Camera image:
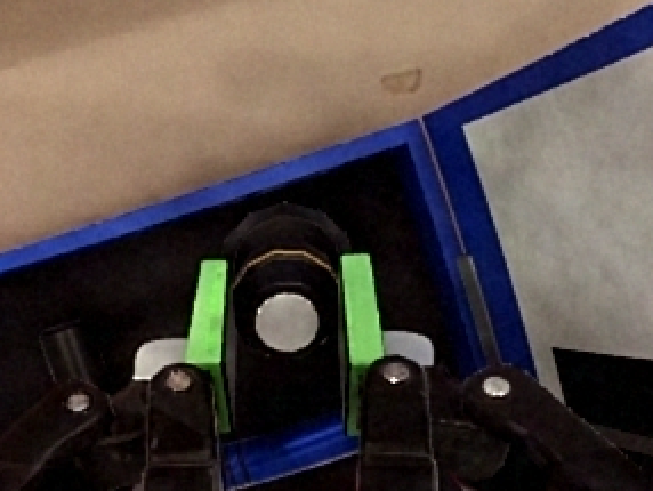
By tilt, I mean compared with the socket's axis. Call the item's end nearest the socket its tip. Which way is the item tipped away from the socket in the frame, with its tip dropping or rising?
rising
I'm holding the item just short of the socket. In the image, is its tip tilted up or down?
Up
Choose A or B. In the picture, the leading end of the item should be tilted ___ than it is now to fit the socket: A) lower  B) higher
A
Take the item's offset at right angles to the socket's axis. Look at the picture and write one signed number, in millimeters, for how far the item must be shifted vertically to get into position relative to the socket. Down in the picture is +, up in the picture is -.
-4.3 mm
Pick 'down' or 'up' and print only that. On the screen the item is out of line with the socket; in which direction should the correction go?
up
